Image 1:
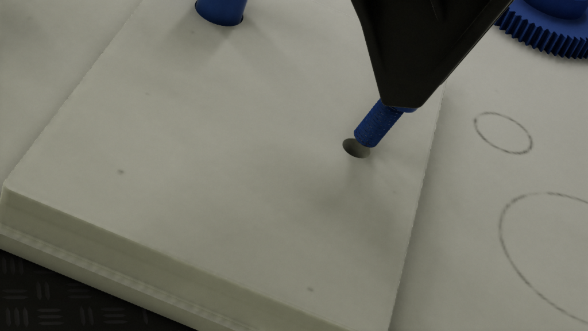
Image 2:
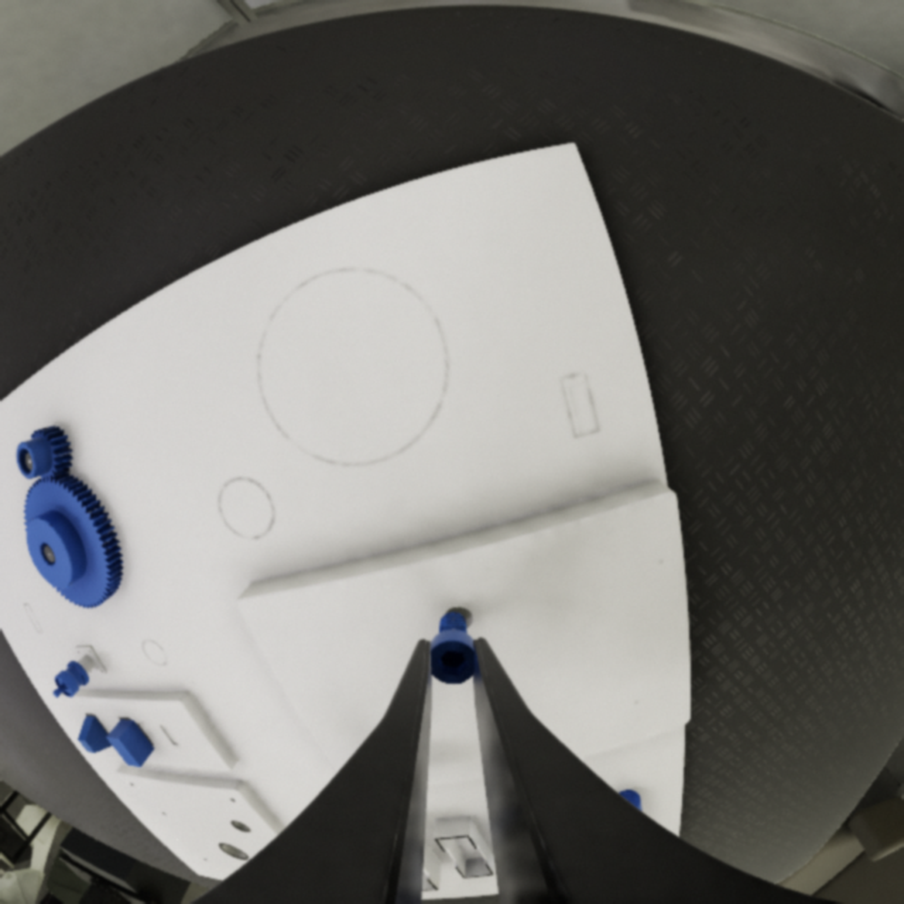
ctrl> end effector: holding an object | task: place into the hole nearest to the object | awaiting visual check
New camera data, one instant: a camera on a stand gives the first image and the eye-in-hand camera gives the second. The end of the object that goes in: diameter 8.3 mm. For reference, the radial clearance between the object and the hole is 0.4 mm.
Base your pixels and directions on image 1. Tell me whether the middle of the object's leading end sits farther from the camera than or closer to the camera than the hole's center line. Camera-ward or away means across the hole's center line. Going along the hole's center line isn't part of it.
farther

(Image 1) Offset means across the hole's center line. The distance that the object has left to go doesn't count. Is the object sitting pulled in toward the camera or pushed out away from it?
Pushed out away from the camera, 1.4 mm.

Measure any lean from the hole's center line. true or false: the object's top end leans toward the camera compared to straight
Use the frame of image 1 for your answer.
true

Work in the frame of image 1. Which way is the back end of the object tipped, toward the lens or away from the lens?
Toward the lens

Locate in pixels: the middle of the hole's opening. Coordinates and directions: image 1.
(356, 147)

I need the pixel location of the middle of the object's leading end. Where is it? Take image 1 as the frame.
(365, 137)

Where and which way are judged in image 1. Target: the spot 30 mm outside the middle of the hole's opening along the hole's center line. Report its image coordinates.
(391, 71)

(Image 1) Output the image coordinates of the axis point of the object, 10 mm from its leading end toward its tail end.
(382, 117)

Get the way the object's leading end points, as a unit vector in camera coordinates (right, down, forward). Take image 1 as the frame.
[-0.46, 0.59, 0.66]

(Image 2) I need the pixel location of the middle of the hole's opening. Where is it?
(458, 619)

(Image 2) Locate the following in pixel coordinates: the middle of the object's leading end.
(452, 623)

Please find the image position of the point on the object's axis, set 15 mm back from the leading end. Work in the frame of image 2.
(452, 642)

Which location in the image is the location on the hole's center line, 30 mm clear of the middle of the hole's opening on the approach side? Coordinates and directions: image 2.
(454, 679)

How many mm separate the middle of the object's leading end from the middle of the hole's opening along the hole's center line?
3.9 mm

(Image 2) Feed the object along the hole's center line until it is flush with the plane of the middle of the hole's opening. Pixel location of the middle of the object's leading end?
(453, 616)

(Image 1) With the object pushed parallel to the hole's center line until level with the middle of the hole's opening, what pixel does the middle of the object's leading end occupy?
(361, 147)

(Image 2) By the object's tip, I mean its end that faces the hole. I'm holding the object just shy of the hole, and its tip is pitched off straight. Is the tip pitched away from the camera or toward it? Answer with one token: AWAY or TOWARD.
AWAY
